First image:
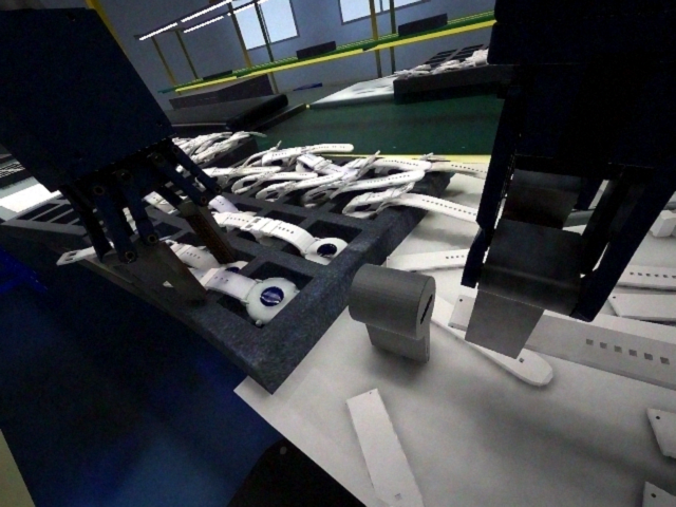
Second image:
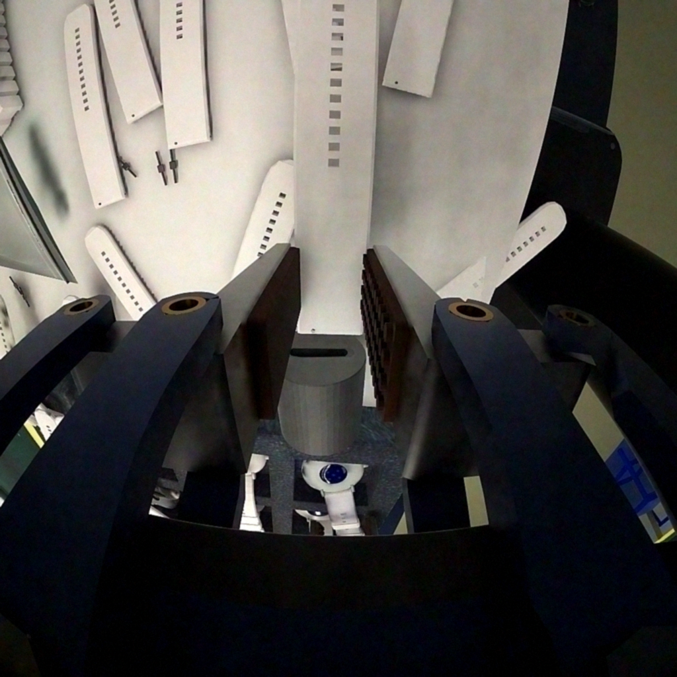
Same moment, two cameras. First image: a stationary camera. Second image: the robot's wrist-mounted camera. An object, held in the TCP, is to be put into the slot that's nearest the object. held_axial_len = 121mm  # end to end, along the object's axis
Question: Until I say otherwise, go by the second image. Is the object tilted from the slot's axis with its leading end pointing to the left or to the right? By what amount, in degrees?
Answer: 0.9 deg left
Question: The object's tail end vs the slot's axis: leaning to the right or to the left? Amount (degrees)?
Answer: 0.9 deg right
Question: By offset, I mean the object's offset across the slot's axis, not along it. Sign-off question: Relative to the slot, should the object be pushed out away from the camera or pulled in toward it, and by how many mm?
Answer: Out away from the camera, 9.9 mm
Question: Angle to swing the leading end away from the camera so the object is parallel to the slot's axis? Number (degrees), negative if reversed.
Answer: -0.2
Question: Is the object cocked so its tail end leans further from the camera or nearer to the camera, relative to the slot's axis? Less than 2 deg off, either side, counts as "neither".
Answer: neither
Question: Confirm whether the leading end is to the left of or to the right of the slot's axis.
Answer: right
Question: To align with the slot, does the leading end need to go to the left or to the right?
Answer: left
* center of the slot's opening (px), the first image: (426, 308)
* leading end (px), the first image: (453, 309)
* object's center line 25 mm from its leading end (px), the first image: (508, 323)
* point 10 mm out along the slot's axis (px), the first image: (444, 312)
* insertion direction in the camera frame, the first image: [-0.84, -0.16, 0.51]
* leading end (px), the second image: (330, 332)
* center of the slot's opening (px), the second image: (318, 352)
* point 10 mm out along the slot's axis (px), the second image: (317, 331)
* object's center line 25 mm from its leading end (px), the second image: (331, 263)
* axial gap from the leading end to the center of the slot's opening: 15.8 mm
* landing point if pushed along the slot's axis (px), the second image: (330, 369)
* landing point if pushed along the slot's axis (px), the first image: (423, 302)
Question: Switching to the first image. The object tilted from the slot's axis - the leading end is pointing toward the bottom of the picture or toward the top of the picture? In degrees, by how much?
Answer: 0.6 deg up
